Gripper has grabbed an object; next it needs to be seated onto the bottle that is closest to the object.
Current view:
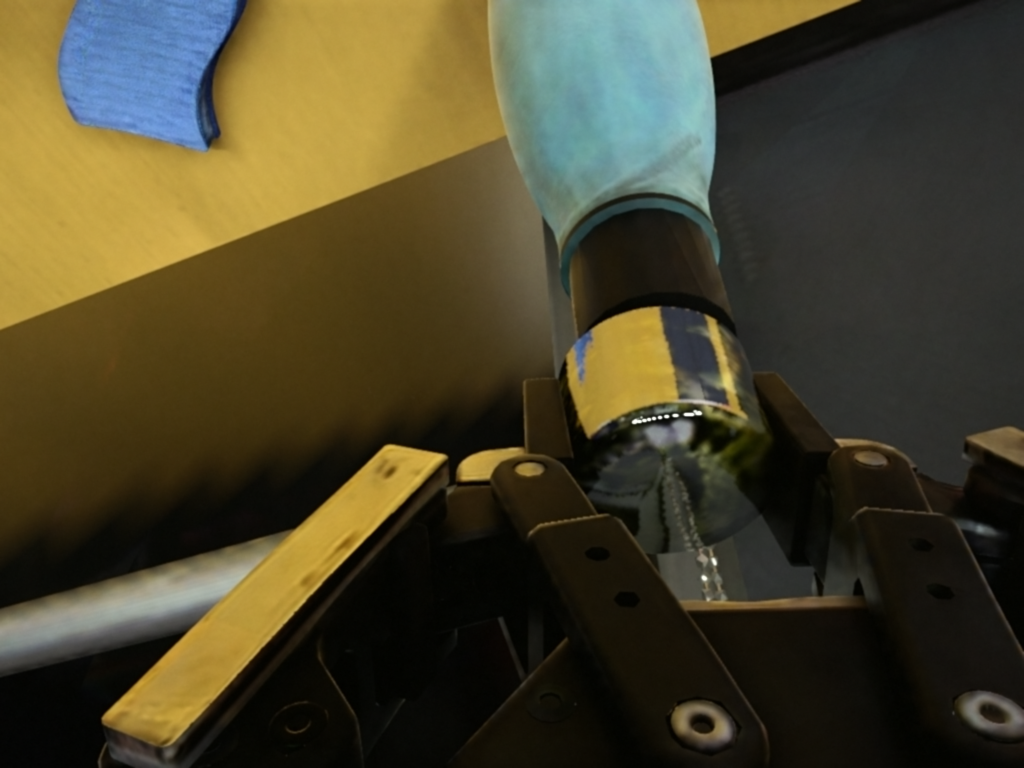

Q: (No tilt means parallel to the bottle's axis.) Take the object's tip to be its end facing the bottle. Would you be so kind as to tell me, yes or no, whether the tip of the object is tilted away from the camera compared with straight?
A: Yes

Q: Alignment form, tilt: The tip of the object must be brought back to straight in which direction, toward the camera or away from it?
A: The tip must be brought back 7° toward the camera.

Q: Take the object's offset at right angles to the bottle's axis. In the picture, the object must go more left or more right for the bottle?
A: More right
